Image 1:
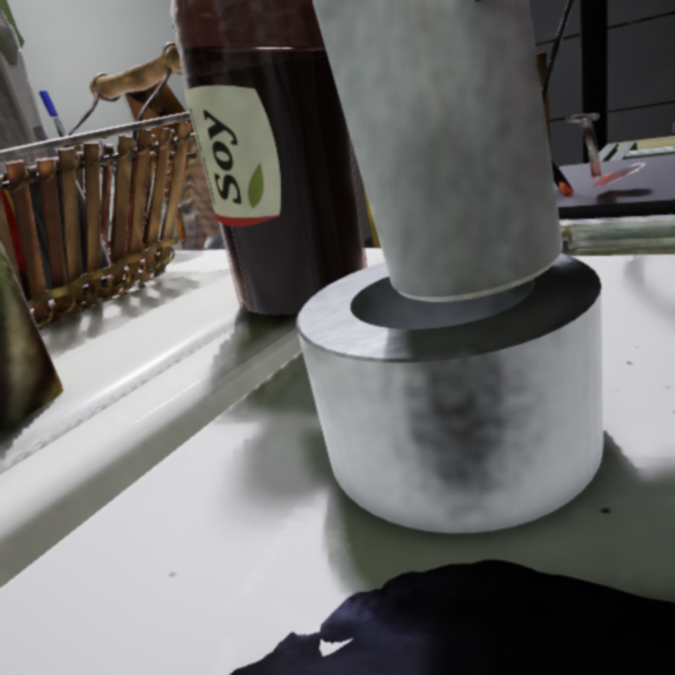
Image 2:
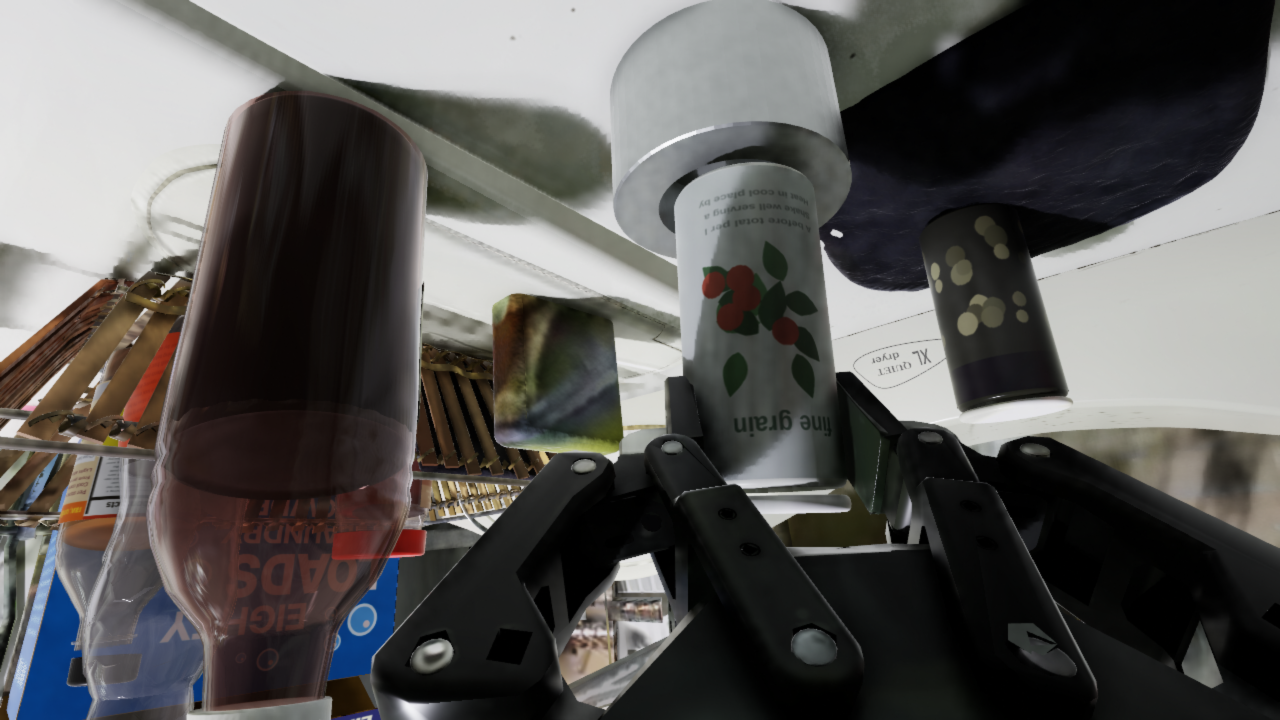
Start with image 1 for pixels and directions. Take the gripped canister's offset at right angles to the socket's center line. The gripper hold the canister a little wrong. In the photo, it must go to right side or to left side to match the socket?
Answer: Left side
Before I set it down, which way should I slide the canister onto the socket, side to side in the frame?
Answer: Left
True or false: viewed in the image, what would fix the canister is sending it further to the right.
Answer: False
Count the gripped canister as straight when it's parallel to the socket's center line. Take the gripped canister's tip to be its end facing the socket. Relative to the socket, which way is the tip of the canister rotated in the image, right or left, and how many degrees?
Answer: Right, 6 degrees
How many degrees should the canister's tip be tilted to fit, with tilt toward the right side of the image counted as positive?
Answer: -6°
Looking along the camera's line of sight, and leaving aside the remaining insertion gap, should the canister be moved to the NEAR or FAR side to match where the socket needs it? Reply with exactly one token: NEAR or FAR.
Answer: NEAR
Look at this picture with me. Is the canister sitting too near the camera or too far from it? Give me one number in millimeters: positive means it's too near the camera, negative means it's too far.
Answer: -2.0 mm
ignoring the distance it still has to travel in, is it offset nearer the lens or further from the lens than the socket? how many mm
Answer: further from the lens, 2.0 mm
